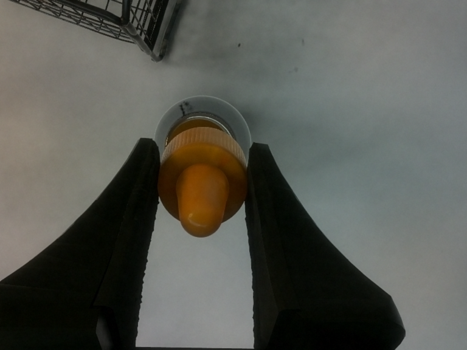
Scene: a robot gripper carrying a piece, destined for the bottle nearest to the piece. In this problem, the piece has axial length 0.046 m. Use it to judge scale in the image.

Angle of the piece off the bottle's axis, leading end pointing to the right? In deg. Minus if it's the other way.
0.1
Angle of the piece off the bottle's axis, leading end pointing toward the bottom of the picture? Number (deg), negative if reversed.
-13.8
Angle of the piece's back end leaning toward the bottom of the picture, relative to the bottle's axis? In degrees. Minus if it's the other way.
13.8
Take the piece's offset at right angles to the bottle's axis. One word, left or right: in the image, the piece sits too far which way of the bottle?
right
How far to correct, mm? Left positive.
2.0 mm
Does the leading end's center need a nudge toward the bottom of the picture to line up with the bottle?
no
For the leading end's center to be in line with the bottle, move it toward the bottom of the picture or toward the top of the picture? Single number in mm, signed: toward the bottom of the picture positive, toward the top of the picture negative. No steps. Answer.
-5.7
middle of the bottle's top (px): [199, 150]
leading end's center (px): [203, 167]
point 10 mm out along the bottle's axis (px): [198, 152]
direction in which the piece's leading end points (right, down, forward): [-0.05, -0.34, 0.94]
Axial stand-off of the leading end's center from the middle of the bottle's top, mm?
Can't tell exactly when looking along the axis: probably 7 to 24 mm. A look from the side would help.
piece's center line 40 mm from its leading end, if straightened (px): [201, 181]
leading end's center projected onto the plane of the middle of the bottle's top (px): [204, 165]
